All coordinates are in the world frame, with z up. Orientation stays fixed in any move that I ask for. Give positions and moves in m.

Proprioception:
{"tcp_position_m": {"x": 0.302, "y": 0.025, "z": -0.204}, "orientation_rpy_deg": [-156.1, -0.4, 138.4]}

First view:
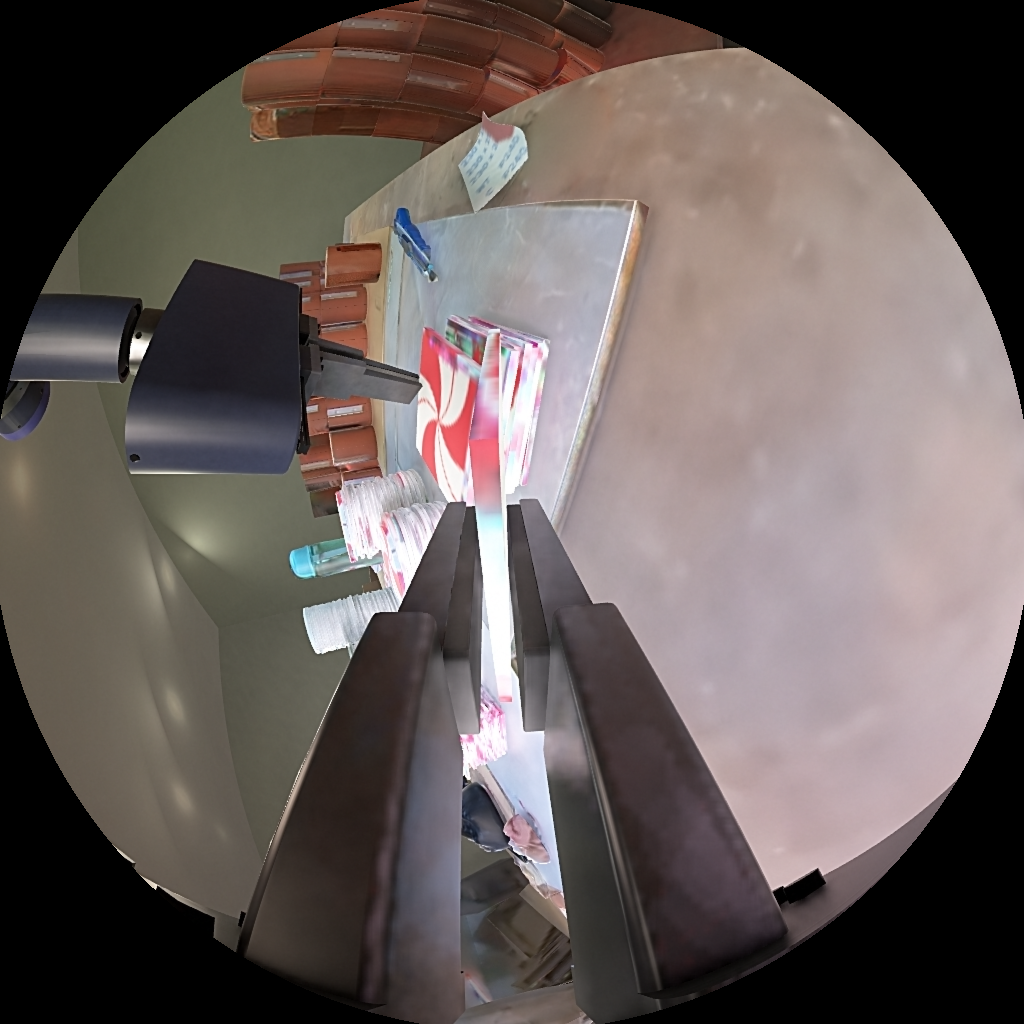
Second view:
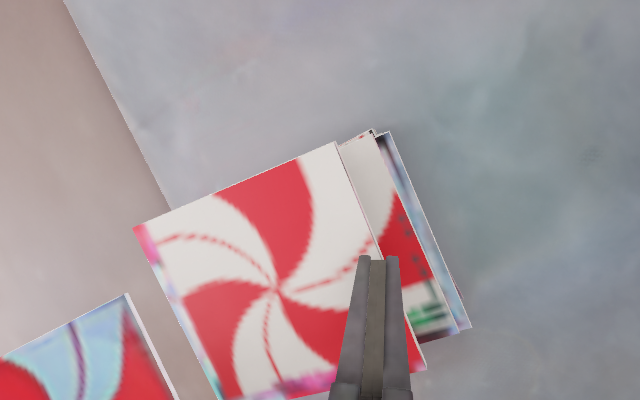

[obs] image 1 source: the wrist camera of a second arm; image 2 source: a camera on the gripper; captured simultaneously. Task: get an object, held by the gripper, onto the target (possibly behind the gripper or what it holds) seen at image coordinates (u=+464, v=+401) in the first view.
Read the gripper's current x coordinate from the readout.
0.302
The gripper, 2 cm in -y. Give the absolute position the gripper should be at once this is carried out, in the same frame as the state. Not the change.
{"x": 0.302, "y": 0.005, "z": -0.204}
